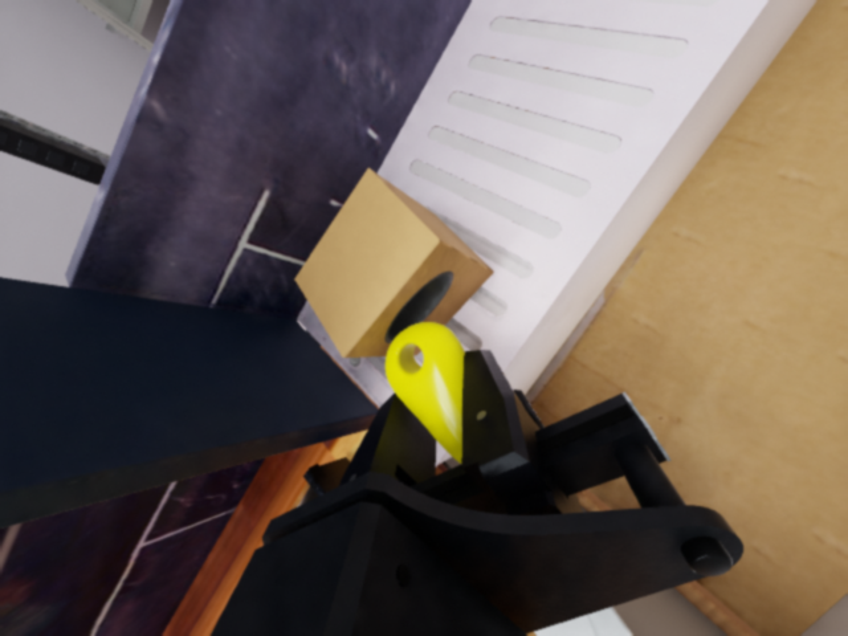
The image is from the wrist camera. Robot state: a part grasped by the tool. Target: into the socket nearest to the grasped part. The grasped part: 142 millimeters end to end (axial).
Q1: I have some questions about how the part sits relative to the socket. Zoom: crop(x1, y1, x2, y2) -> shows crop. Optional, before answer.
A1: crop(280, 230, 510, 460)
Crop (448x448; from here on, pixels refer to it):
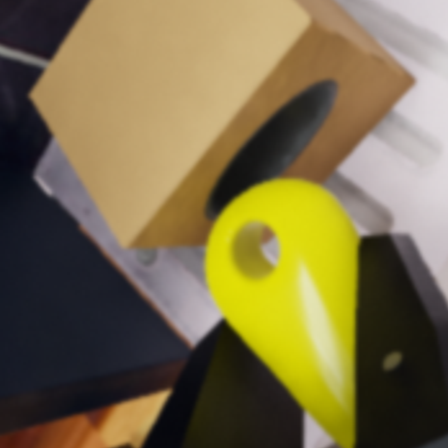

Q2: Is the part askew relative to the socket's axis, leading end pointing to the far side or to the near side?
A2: Near side

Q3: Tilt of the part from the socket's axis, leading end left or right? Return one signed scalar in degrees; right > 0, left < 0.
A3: 5
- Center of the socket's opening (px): [270, 153]
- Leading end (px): [240, 197]
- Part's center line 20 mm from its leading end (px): [295, 285]
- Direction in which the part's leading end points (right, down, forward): [-0.53, -0.81, 0.26]
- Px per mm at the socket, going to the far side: 2.3
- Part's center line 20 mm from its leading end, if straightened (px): [300, 277]
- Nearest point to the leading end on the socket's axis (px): [280, 166]
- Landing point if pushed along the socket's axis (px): [230, 183]
